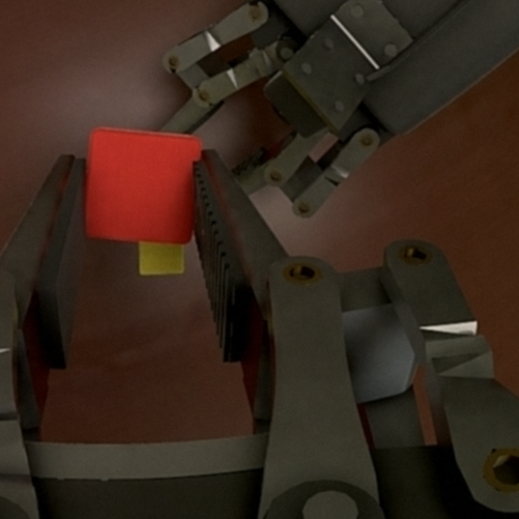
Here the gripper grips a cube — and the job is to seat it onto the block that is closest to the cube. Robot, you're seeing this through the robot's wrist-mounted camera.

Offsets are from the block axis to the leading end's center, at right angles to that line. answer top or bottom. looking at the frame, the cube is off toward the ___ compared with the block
top

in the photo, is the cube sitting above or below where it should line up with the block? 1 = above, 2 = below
1

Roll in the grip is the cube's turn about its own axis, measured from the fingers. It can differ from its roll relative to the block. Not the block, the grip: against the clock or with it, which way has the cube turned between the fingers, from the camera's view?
with

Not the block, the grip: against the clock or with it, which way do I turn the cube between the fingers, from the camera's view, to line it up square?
against

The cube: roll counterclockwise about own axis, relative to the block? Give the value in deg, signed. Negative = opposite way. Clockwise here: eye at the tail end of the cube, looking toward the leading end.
-7.2

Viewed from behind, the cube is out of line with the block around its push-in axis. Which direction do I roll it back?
Counterclockwise

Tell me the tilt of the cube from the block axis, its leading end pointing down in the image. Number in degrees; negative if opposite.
-3.4

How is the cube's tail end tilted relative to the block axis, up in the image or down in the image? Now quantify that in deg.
down, 3.4 degrees
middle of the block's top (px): (160, 230)
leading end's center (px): (141, 181)
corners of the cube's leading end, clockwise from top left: (95, 126), (196, 135), (186, 234), (86, 225)
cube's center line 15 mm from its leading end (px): (141, 188)
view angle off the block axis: 9.2 degrees

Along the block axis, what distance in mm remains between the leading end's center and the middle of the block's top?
Hard to tell when looking along the axis: roughly 0 to 4 mm. A side view would help.
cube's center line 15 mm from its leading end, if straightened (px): (140, 185)
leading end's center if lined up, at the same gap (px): (160, 231)
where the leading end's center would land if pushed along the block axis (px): (141, 180)
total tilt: 3.5 degrees
